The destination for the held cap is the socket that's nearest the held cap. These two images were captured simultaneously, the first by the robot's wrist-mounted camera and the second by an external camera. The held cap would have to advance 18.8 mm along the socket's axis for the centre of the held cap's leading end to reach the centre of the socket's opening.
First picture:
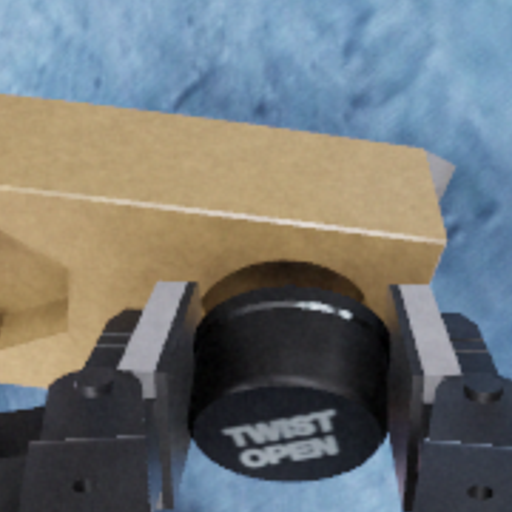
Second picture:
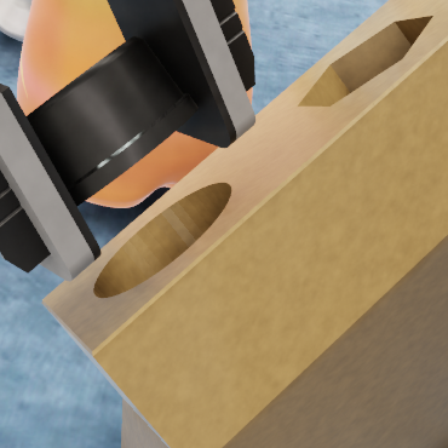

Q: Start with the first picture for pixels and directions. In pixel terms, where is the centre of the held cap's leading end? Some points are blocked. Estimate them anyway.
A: (292,349)
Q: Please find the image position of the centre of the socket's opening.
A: (283,325)
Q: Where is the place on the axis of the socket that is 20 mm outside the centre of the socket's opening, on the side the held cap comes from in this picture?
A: (286,408)
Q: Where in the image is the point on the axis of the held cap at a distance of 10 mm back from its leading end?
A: (291,400)
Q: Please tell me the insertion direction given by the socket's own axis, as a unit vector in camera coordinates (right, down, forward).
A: [-0.03, -0.67, 0.75]
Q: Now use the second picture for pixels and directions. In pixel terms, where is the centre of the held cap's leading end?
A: (125,162)
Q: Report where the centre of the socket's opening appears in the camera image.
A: (161,238)
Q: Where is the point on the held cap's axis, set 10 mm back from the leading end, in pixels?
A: (91,118)
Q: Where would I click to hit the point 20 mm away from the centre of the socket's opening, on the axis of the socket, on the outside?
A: (98,159)
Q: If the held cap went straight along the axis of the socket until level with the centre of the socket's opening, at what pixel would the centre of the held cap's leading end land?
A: (188,241)
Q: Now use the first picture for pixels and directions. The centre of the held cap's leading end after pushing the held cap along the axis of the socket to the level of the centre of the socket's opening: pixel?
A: (288,272)
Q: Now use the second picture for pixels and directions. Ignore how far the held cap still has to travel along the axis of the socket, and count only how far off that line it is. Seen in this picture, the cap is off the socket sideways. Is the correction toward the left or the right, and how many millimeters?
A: Toward the left, 3.5 mm
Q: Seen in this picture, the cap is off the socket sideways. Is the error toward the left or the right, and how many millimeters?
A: Toward the right, 3.5 mm
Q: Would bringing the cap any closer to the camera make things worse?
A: Yes
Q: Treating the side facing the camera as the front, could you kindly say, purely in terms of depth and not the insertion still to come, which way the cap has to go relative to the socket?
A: Toward the back
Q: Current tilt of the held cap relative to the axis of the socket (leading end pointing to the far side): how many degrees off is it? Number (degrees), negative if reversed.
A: -7
